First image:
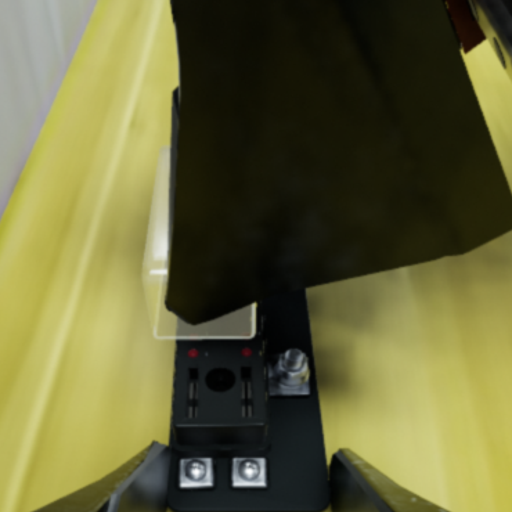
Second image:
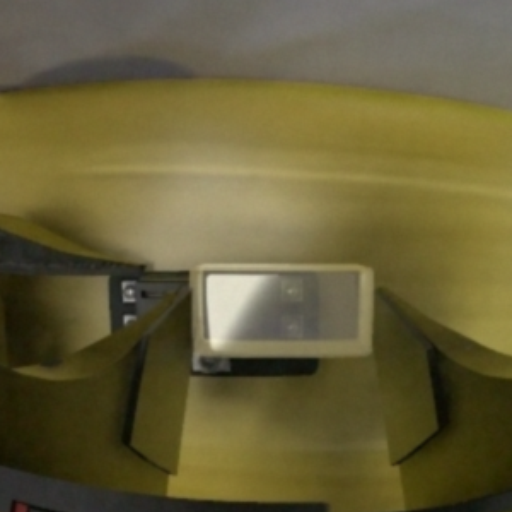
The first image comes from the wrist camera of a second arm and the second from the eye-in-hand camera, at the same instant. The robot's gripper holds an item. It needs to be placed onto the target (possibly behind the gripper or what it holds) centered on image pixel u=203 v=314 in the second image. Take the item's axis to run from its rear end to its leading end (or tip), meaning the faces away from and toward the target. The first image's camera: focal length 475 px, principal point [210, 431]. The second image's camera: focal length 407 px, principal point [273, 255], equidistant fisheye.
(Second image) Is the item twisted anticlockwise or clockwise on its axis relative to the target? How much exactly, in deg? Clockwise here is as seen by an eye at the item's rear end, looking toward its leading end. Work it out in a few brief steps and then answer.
Across its leading end, its midline runs from [200, 303] to [361, 303]
Matched to the target, that would run from [200, 304] to [361, 302]
So it's rolled about 1° clockwise
Final answer: Clockwise, 1°

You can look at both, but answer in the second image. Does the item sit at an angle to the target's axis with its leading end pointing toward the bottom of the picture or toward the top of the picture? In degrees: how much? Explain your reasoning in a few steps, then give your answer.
Leading end at [281, 304]
20 mm back along its center line: [281, 311]
If it were straight, that would be at [282, 311]
The difference has a component of 0.1 px toward the bottom of the picture
At about 2.74 px/mm, that's 0.1 / 2.74 = 0.0 mm
Its rear end leans asin(0.0 / 20) = 0° that way
Final answer: 0°

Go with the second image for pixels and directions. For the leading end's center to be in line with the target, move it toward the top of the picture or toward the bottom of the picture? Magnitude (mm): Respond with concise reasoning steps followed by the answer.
Leading end at [281, 304], target at [203, 314]
Gap along the axis ≈ 3.1 mm
Pushed straight on, it lands at [280, 303]
Its miss has a component of 11.5 px toward the top of the picture
Scale that way ≈ 2.36 px/mm
Offset = 11.5 / 2.36 = 4.9 mm
Final answer: Down, 4.9 mm

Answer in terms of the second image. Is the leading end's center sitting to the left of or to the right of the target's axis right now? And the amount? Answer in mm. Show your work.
Leading end at [281, 304], target at [203, 314]
Gap along the axis ≈ 3.1 mm
Pushed straight on, it lands at [280, 303]
Its miss has a component of 77.7 px to the right
Scale that way ≈ 2.38 px/mm
Offset = 77.7 / 2.38 = 32.6 mm
Final answer: Right, 32.6 mm

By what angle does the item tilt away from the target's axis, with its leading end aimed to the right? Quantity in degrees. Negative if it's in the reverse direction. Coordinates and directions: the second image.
0
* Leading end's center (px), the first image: [207, 265]
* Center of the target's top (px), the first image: [219, 343]
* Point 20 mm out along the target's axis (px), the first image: [217, 297]
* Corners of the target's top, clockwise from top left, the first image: [179, 276], [261, 274], [269, 425], [169, 426]
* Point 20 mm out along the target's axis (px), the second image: [194, 322]
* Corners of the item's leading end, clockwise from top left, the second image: [199, 264], [361, 264], [360, 342], [201, 341]
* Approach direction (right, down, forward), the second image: [0.00, -0.01, 1.00]
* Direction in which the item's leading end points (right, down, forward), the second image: [0.01, -0.02, 1.00]
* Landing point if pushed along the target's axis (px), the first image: [207, 272]
